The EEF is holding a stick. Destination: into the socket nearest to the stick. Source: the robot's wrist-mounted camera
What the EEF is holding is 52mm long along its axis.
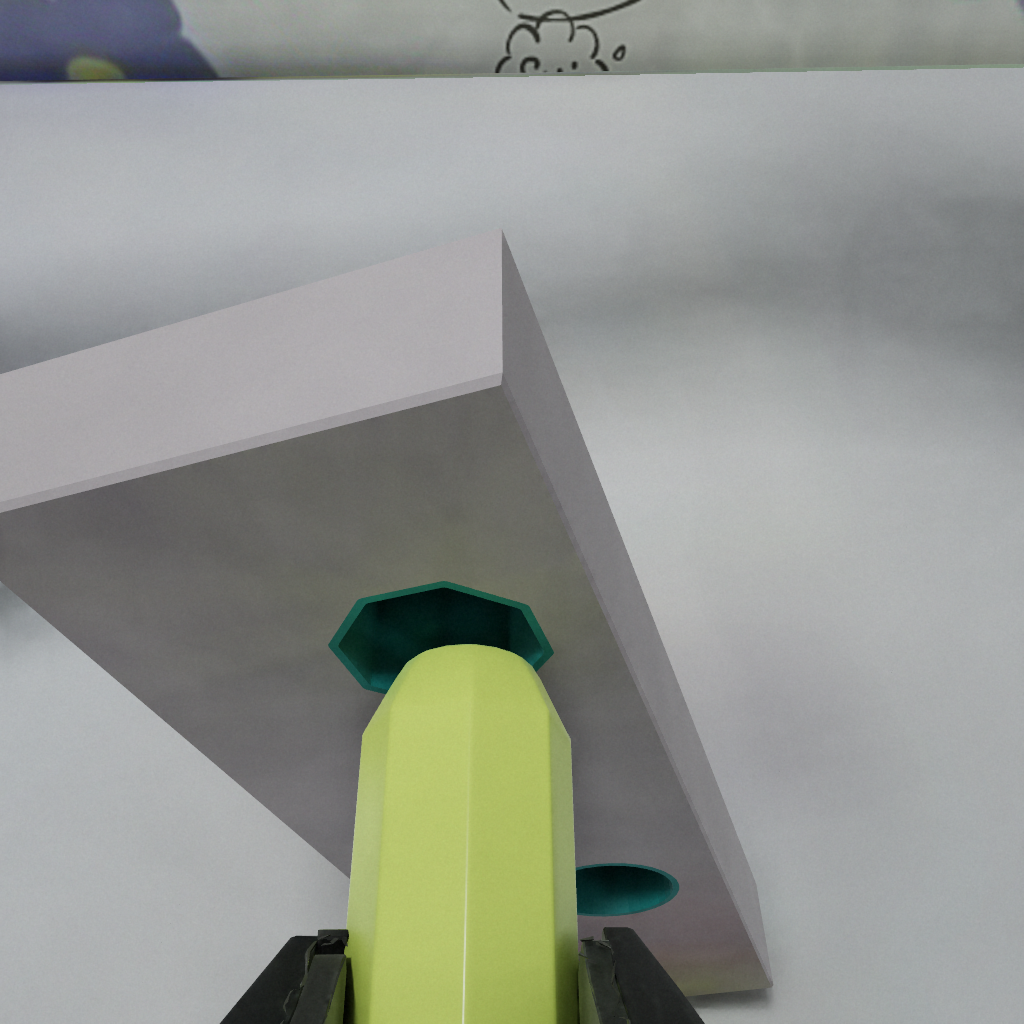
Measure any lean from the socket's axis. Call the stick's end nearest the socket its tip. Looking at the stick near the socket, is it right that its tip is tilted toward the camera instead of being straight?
Yes
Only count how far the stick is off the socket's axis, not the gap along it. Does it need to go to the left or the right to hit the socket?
left
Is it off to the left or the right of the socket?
right
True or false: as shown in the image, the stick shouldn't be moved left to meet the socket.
False
